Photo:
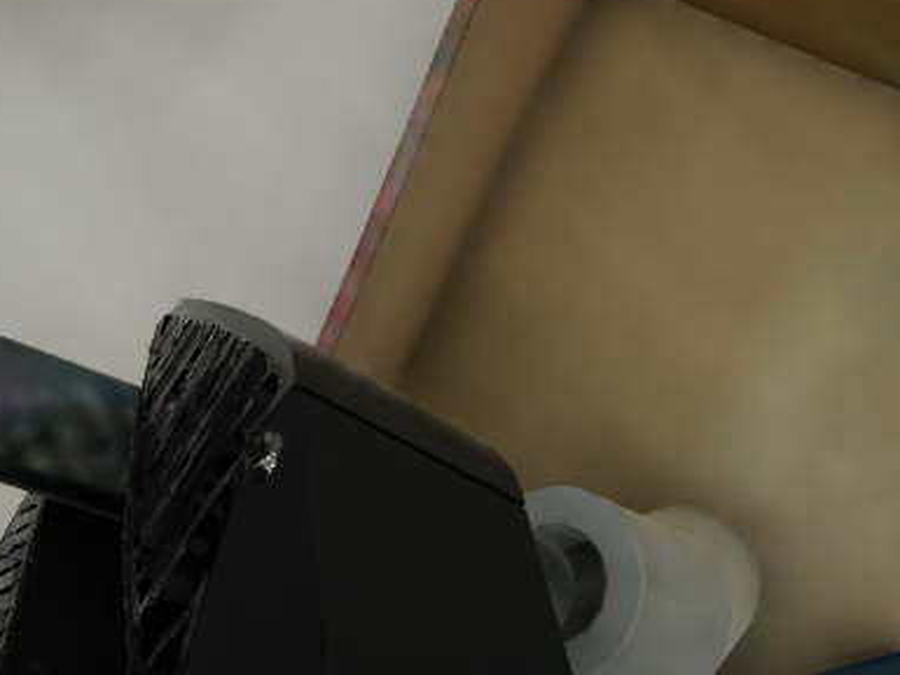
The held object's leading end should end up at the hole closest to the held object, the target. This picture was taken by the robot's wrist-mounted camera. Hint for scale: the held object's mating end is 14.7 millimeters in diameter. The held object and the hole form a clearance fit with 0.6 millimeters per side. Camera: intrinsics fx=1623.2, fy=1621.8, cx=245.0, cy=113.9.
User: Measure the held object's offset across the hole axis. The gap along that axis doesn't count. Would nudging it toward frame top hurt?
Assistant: No
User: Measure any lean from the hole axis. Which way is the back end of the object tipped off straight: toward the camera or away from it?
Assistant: The back end is tipped away from the camera.
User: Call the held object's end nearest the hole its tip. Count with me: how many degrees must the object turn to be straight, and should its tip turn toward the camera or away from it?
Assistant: 15 degrees, away from the camera.
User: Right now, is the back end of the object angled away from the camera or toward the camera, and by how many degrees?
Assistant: Away from the camera, 15 degrees
